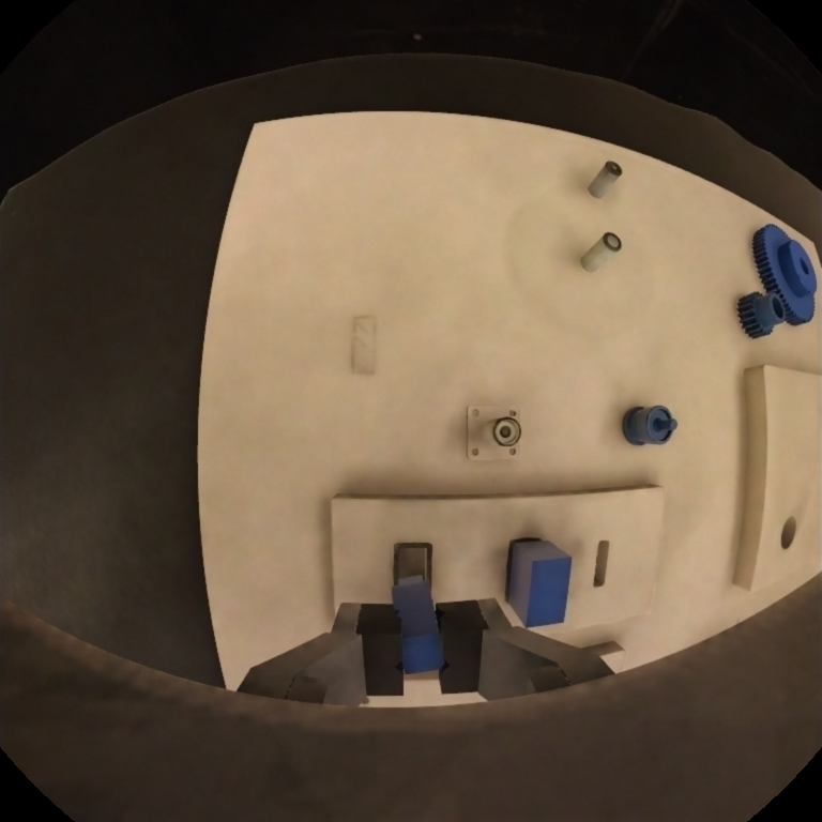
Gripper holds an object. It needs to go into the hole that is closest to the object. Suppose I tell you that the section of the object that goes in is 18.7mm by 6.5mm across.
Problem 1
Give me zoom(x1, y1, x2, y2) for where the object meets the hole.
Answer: zoom(330, 500, 540, 710)
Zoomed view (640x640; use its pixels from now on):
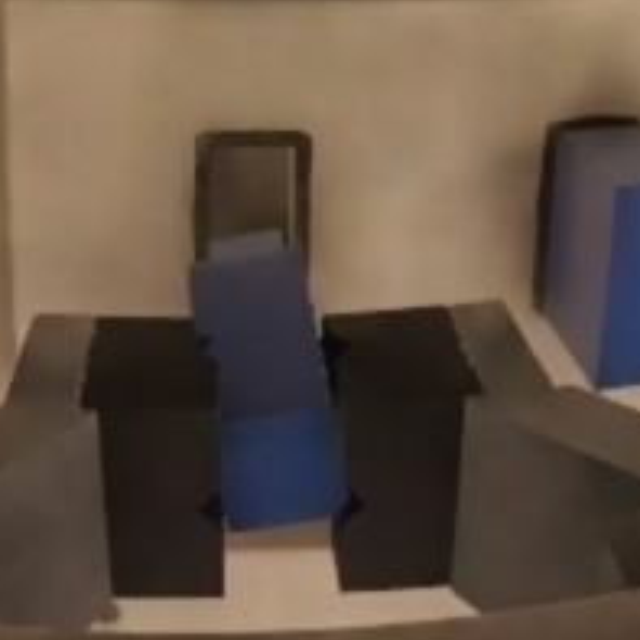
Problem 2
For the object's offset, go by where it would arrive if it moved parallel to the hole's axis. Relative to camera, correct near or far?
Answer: Near
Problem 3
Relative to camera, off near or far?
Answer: Far
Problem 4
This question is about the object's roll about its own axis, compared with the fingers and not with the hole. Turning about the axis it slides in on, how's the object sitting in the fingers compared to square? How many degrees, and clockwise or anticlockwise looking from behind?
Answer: 10 degrees anticlockwise
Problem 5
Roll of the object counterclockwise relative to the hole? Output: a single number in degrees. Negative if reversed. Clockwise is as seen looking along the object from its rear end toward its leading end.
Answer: +11
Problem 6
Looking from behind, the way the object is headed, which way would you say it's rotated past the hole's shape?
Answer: Counterclockwise.
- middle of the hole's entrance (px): [252, 240]
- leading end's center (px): [263, 323]
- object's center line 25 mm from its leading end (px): [277, 461]
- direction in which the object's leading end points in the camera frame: [-0.03, 0.10, 0.99]
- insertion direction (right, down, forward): [-0.03, 0.07, 1.00]
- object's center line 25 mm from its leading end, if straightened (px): [278, 470]
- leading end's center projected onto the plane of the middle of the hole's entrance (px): [258, 273]
